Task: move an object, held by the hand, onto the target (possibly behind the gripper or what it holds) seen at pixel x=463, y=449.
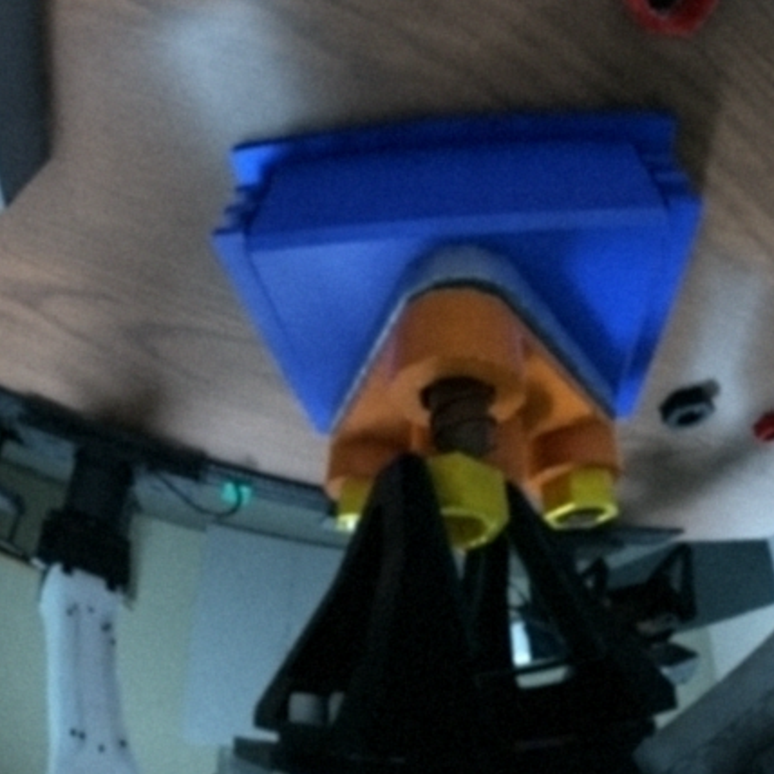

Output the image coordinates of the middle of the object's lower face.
(444, 482)
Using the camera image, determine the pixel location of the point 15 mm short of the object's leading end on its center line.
(447, 528)
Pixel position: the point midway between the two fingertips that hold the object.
(451, 478)
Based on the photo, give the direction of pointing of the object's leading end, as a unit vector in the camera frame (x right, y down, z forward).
[-0.08, -0.66, 0.74]
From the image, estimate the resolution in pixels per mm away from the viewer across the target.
1.5
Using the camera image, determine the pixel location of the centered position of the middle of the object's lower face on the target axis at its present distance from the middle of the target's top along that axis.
(464, 473)
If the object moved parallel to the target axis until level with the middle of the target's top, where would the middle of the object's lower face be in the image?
(444, 458)
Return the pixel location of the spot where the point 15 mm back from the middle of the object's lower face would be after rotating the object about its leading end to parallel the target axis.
(445, 531)
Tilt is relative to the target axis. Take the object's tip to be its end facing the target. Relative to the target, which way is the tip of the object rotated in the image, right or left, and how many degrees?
Left, 3 degrees
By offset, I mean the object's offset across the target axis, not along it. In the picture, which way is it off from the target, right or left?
left
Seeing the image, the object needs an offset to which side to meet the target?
The right
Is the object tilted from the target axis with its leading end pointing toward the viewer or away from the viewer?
away
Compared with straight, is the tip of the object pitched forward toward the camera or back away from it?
The tip is pitched back away from the camera.
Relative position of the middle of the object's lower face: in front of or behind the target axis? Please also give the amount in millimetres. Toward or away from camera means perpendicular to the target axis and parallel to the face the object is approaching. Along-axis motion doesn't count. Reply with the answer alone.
behind, 6.1 mm
